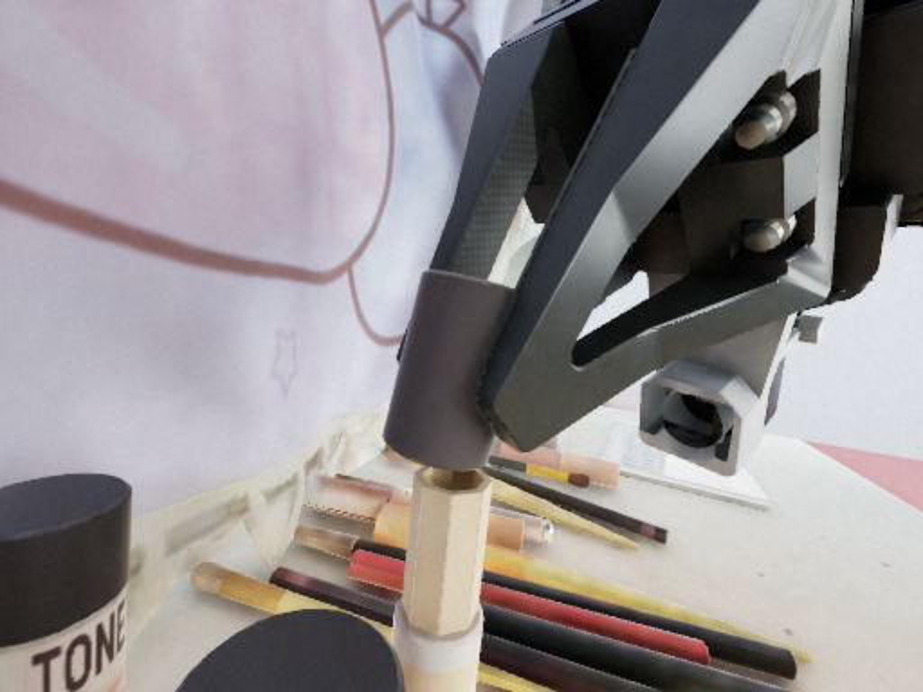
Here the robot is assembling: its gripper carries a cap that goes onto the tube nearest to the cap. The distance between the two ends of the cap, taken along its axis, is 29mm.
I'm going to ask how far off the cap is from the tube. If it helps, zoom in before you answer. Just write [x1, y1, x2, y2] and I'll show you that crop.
[200, 220, 520, 540]
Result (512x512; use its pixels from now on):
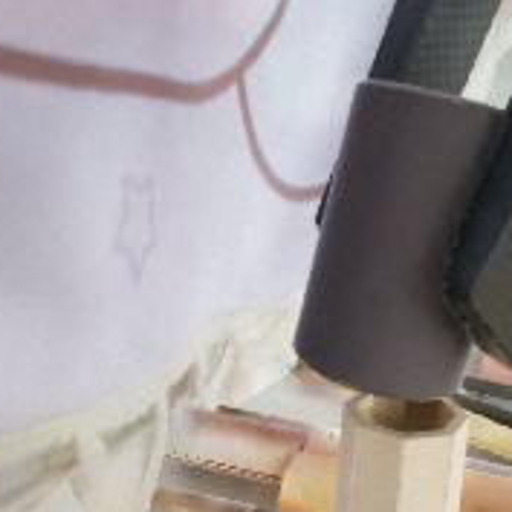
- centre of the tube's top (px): (406, 409)
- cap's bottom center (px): (377, 365)
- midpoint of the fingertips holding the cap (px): (408, 294)
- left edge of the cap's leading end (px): (292, 344)
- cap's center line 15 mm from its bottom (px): (411, 230)
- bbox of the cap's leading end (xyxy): [291, 334, 460, 404]
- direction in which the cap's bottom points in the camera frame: [-0.24, 0.97, 0.07]
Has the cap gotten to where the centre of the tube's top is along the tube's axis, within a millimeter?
no
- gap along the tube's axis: 6.1 mm
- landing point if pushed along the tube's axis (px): (371, 419)
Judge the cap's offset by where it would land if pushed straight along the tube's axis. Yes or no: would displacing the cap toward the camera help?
No
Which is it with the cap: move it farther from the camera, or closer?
Move it farther from the camera, 3.4 mm.
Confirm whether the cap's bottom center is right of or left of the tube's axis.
left
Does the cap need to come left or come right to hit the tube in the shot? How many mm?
Right, 3.8 mm
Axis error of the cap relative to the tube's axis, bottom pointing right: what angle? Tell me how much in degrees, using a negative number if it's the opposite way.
-8.1
